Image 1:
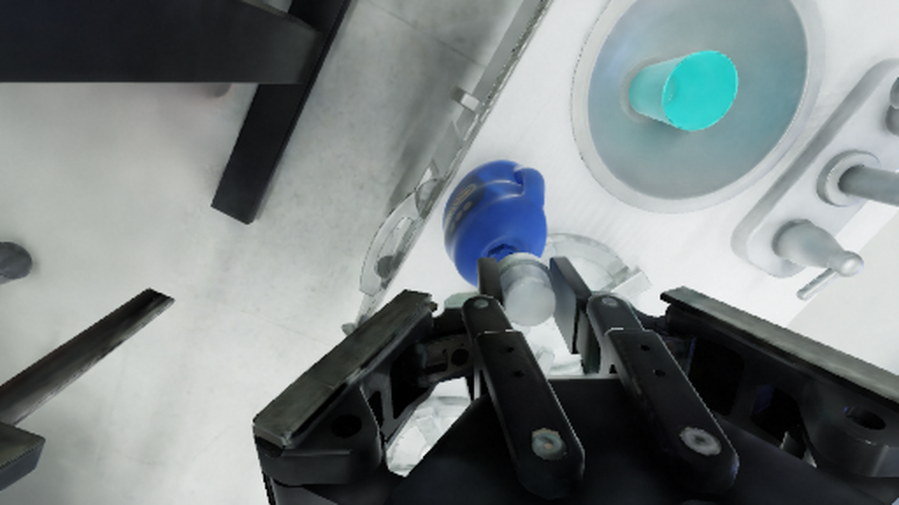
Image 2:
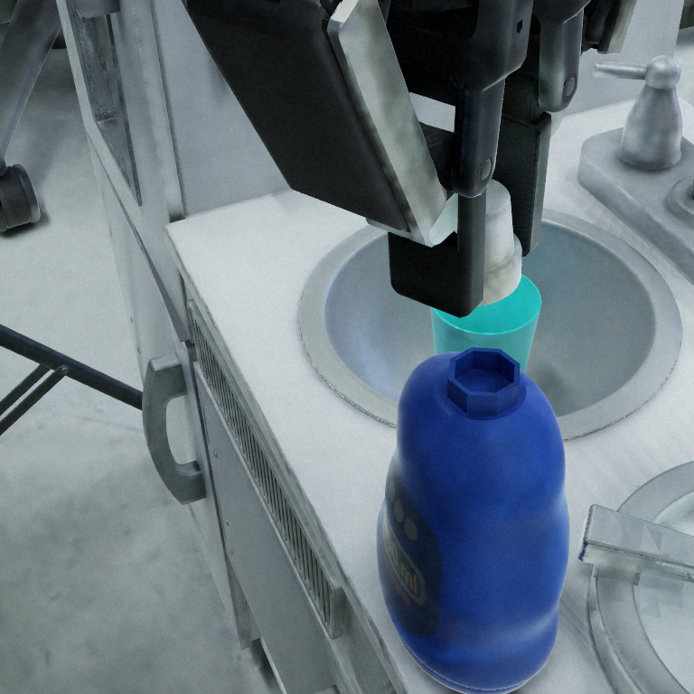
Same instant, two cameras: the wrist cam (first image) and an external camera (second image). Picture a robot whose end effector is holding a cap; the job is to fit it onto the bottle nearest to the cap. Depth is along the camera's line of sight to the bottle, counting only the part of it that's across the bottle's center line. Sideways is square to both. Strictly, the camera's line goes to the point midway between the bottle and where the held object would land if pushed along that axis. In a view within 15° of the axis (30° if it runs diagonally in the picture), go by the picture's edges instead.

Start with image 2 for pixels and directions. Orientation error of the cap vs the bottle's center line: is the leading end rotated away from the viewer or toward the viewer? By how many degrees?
0.7° toward

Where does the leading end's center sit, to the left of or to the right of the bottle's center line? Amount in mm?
5 mm left

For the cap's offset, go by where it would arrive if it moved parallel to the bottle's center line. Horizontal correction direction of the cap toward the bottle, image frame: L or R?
R

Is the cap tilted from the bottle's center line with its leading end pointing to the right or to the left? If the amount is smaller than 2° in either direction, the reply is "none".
Right

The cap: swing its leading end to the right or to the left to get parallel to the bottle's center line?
Left

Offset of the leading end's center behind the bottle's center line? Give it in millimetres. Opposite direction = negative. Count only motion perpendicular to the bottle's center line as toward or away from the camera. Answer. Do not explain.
4

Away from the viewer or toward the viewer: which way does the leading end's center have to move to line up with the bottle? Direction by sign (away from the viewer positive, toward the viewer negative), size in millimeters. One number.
-4

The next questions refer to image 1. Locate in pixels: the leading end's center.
(520, 280)

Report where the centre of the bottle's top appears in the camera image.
(506, 267)

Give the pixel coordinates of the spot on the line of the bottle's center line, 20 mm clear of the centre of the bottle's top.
(513, 286)

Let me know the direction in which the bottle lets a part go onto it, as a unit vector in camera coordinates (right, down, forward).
[-0.03, -0.37, 0.93]

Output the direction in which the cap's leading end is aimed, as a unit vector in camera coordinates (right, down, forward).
[0.00, -0.31, 0.95]

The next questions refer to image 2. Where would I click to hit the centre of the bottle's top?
(484, 371)

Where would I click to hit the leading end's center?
(470, 276)

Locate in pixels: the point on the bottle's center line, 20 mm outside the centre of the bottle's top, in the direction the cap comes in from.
(488, 312)

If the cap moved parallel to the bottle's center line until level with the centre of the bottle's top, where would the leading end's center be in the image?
(465, 358)

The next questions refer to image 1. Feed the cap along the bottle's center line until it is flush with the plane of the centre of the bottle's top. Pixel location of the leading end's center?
(509, 255)
